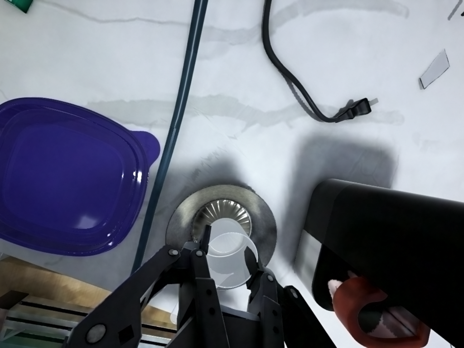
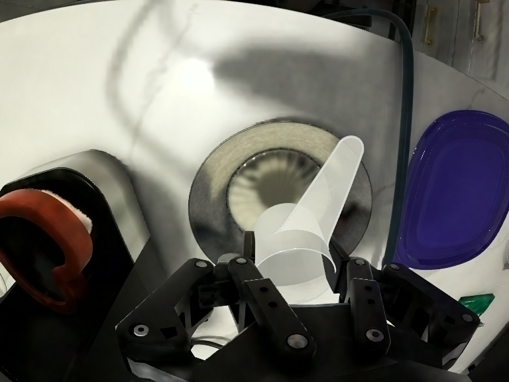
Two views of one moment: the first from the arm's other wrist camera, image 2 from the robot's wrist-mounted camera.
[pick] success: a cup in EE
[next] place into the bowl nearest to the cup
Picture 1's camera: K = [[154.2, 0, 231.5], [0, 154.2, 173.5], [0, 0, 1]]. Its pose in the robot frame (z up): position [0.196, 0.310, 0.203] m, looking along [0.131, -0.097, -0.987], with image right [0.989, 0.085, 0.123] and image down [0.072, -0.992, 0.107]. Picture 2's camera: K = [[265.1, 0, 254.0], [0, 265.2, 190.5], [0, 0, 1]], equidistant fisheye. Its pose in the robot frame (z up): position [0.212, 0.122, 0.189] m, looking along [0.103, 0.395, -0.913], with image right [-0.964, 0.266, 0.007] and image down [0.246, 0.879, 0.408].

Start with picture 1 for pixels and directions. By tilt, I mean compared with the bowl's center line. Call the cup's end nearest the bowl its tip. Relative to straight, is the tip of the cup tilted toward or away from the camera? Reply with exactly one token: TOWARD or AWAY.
AWAY
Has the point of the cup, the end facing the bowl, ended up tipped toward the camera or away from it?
Away from it
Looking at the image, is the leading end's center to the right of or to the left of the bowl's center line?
Right
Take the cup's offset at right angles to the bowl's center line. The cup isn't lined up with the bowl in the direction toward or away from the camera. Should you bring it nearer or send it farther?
Farther
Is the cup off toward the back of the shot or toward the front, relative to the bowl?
Toward the front
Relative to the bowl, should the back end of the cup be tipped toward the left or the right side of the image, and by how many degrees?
Toward the left side, 2.4 degrees
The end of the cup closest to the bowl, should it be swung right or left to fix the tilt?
It should be swung right.
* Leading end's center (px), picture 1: [224, 236]
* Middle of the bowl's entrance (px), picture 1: [223, 239]
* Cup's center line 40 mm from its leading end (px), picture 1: [229, 255]
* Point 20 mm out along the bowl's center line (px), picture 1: [225, 249]
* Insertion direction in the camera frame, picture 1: [-0.12, -0.11, 0.99]
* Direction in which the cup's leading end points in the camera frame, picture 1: [-0.15, -0.03, 0.99]
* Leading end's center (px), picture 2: [285, 228]
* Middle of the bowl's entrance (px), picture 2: [283, 217]
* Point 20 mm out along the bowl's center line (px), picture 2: [286, 233]
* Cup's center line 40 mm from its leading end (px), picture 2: [292, 270]
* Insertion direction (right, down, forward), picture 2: [-0.01, -0.41, 0.91]
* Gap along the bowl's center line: 4.5 mm
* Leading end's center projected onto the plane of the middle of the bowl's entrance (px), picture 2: [284, 224]
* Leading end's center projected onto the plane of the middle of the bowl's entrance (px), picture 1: [224, 234]
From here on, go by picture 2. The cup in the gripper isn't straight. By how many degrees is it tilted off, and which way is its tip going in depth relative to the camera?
4.9°, tip toward the camera
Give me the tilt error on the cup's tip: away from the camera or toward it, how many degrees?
Toward the camera, 4.9°
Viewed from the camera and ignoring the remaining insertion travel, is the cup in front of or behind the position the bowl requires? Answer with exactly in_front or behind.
behind
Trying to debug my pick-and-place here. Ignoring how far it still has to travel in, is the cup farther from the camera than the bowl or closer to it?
Farther
